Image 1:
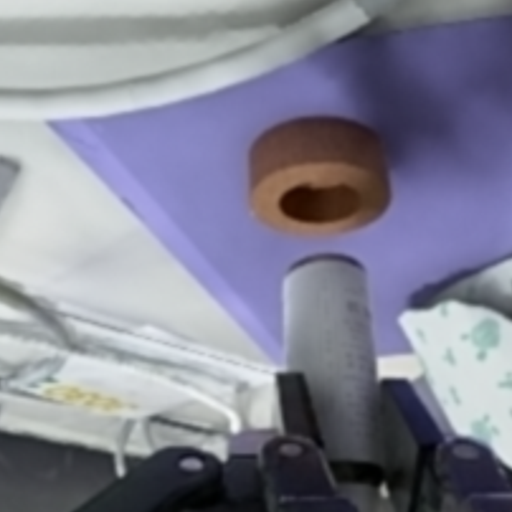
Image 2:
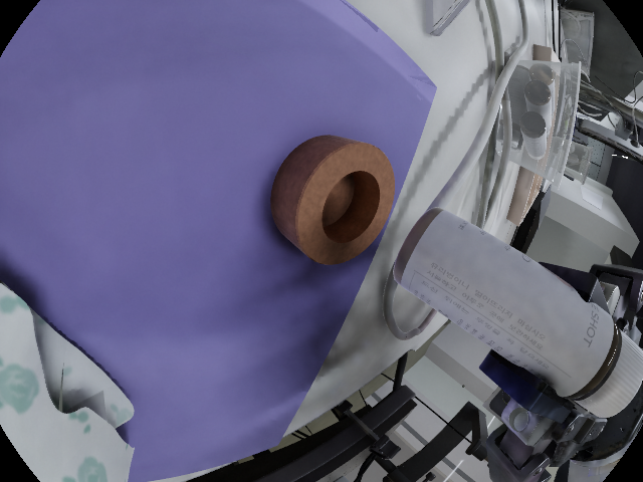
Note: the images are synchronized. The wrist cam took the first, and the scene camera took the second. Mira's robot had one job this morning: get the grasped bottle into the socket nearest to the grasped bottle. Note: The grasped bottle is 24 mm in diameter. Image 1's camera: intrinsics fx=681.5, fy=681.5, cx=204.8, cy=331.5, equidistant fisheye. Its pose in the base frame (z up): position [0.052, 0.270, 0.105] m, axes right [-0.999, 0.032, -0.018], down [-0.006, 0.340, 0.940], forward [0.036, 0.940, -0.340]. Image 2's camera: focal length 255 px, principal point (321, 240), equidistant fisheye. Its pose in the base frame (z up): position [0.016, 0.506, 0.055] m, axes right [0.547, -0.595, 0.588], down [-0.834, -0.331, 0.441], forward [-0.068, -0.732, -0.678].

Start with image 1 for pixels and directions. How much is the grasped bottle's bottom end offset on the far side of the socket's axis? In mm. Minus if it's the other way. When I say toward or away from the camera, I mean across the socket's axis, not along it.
-2
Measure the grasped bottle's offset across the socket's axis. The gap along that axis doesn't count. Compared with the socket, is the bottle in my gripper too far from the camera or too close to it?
It's too close to the camera.
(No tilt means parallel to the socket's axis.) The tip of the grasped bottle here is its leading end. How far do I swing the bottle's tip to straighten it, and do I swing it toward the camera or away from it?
9°, toward the camera
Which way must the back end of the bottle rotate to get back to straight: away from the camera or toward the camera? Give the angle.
Away from the camera, 9°
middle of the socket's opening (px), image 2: (353, 208)
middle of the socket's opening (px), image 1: (320, 203)
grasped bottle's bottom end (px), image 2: (415, 243)
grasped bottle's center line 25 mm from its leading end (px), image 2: (492, 291)
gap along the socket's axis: 24 mm
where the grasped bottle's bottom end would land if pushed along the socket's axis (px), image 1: (321, 200)
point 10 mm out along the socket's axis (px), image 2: (375, 220)
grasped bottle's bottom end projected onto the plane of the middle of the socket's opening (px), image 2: (356, 210)
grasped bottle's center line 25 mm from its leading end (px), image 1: (330, 354)
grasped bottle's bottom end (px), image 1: (325, 274)
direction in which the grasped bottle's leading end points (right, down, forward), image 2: [-0.68, -0.48, 0.56]
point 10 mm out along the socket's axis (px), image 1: (322, 233)
